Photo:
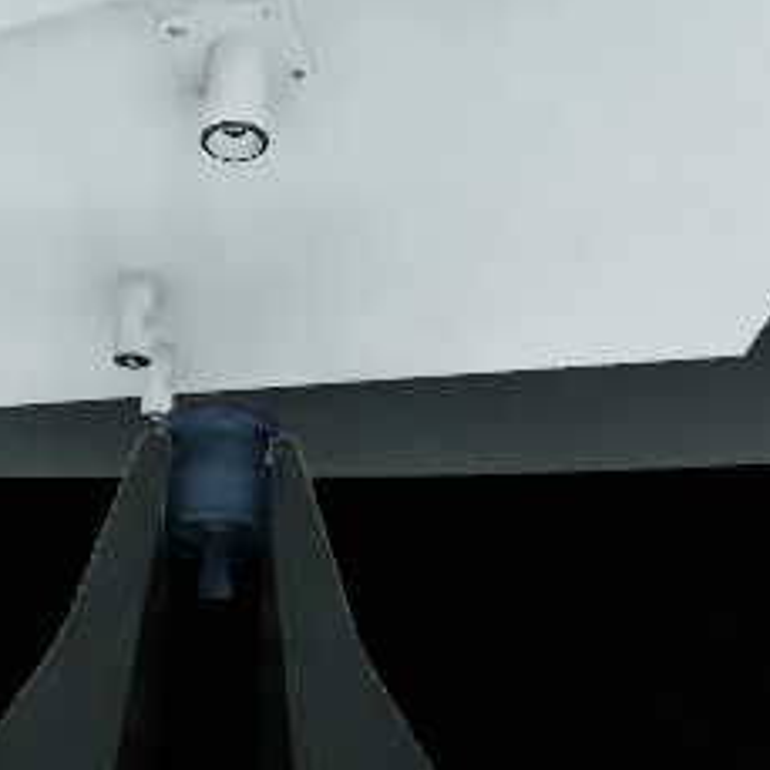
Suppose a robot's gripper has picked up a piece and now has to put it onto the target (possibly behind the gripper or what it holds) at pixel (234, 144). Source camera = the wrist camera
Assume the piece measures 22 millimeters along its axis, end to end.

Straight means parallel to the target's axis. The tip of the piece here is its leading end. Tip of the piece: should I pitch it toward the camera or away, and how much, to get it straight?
Toward, 15.6°
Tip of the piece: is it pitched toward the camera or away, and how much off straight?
Away, 15.6°
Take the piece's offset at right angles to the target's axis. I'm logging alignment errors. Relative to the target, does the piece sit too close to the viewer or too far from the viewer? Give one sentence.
It sits too far from the viewer.
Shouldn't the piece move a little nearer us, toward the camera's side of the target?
Yes
